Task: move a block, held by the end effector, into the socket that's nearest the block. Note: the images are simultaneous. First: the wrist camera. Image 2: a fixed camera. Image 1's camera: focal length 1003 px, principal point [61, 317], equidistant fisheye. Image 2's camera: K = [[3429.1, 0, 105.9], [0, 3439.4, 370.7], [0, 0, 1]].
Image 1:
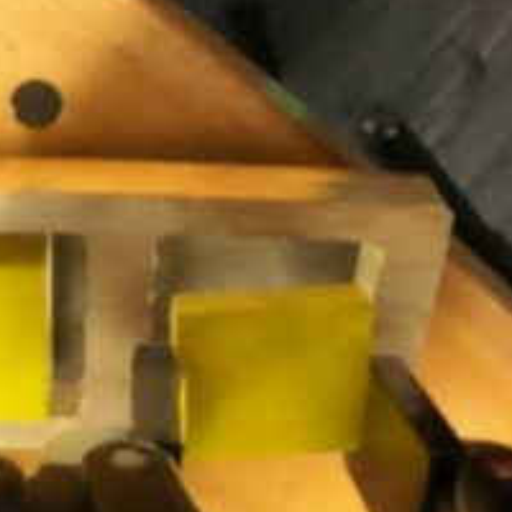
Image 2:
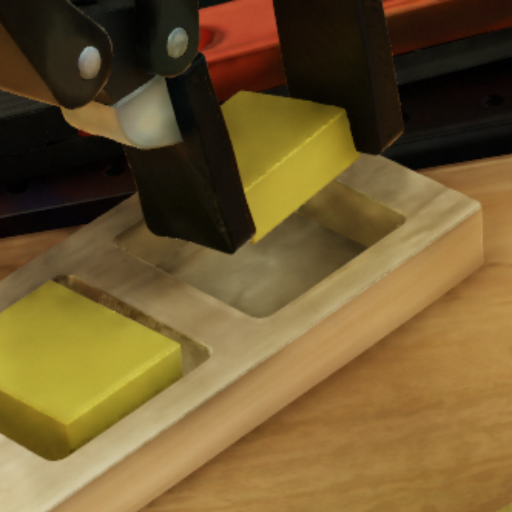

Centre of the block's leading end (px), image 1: [265, 361]
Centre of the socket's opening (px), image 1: [259, 334]
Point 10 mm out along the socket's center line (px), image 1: [267, 366]
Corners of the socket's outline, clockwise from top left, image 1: [156, 233], [384, 242], [347, 422], [142, 418]
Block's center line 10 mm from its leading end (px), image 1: [273, 384]
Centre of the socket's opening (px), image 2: [259, 230]
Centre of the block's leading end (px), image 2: [254, 190]
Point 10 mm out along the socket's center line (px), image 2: [255, 184]
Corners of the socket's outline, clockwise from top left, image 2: [107, 243], [257, 146], [412, 218], [262, 321]
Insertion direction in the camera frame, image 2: [0.10, 0.80, 0.60]
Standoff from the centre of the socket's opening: 8.8 mm
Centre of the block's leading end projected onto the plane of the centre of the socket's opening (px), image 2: [257, 231]
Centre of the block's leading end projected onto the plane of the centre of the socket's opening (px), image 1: [257, 333]
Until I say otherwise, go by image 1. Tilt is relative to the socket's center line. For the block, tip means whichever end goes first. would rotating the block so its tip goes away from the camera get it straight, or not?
no
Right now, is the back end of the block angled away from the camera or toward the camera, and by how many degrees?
Toward the camera, 11 degrees
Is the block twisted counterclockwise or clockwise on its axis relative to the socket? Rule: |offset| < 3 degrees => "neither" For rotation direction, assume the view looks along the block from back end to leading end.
Counterclockwise
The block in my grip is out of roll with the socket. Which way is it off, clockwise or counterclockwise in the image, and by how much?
Counterclockwise, by 6°.
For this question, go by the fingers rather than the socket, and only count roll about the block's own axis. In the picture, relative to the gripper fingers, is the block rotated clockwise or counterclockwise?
It's rotated counterclockwise.
